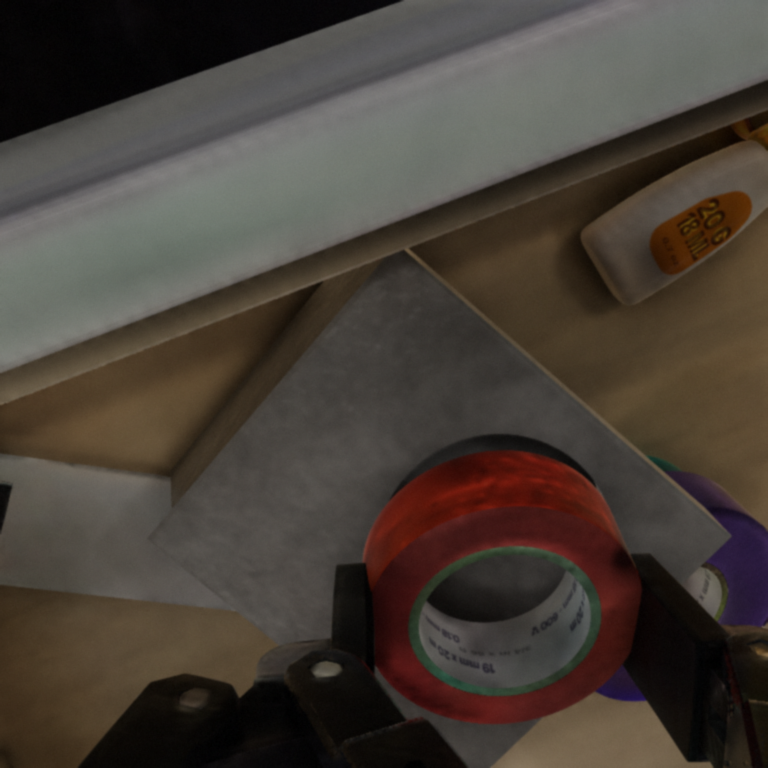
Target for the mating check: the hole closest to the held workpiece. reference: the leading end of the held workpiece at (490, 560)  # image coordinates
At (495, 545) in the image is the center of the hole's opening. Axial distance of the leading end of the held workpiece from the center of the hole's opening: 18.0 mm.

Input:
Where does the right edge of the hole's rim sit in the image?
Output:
(613, 527)
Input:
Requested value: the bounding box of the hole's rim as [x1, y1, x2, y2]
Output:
[378, 434, 613, 651]
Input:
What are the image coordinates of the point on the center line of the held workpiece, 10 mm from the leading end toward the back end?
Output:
(498, 591)
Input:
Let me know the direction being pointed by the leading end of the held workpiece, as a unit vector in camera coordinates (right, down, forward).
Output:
[-0.04, -0.40, 0.91]
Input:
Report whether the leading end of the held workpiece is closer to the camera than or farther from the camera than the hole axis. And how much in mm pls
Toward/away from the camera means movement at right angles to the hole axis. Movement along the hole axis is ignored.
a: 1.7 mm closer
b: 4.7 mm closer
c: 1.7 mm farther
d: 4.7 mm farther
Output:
b
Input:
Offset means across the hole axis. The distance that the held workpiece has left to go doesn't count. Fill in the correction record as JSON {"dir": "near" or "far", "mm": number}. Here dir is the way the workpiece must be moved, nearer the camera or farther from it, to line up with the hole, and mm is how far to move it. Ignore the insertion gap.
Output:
{"dir": "far", "mm": 4.7}
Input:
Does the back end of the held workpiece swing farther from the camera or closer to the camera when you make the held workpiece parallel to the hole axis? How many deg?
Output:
13° closer
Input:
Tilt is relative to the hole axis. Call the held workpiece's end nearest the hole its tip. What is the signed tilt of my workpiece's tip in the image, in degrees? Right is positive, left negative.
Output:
-4°
